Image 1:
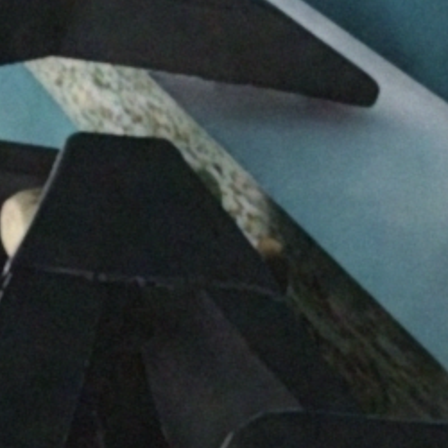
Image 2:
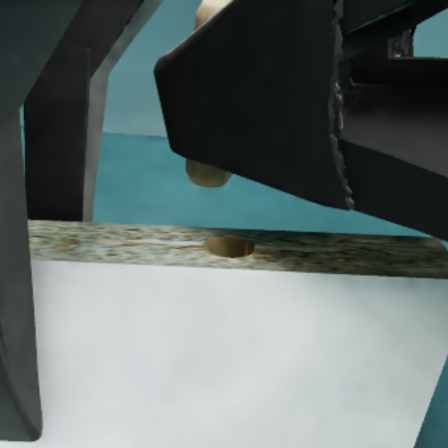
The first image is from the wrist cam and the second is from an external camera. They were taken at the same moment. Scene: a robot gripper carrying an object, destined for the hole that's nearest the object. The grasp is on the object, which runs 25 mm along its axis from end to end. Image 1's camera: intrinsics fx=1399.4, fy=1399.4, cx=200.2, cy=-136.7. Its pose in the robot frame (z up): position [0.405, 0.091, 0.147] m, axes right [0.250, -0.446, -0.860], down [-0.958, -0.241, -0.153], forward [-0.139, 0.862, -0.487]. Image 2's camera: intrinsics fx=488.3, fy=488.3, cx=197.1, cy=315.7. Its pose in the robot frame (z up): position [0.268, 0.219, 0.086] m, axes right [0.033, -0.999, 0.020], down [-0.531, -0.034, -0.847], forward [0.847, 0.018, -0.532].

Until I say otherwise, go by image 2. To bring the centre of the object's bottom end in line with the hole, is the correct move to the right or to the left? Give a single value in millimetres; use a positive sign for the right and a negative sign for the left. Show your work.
Leading end at (208, 180), hole at (228, 246)
Gap along the axis ≈ 8.2 mm
Pushed straight in, it lands at (206, 228)
Its miss has a component of 22.5 px to the left
Scale that way ≈ 6.09 px/mm
Offset = 22.5 / 6.09 = 3.7 mm
So: +3.7
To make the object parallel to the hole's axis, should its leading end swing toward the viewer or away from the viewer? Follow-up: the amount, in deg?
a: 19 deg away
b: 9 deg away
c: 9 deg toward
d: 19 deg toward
c
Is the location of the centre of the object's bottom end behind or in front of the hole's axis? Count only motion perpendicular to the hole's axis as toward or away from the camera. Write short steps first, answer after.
Image 2: leading end at (208, 180), hole at (228, 246)
Image 1: leading end at (210, 197), hole at (268, 272)
Let g be the gap along the axis, d the offset away from image 2's camera, and s the offset to the right in image 2
s ≈ -3.7 mm
In image 2 it looks 10.5 mm out along the axis: 0.91 g + 0.41 d + 0.01 s = 10.5
In image 1 it looks -8.2 mm across the axis (down is positive): -0.88 d + 0.48 s = -8.2
Solving: g = 8.3 mm, d = 7.3 mm
So: behind
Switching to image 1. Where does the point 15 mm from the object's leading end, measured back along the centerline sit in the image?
(93, 215)
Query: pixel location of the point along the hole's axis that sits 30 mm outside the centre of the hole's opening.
(31, 269)
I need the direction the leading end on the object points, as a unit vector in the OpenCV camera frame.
[0.86, -0.02, 0.51]
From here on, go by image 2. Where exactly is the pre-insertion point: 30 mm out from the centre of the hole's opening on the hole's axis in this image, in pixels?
(241, 25)
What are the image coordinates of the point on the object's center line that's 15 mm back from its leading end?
(218, 81)
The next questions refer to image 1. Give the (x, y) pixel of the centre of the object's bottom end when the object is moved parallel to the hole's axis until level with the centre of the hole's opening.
(270, 199)
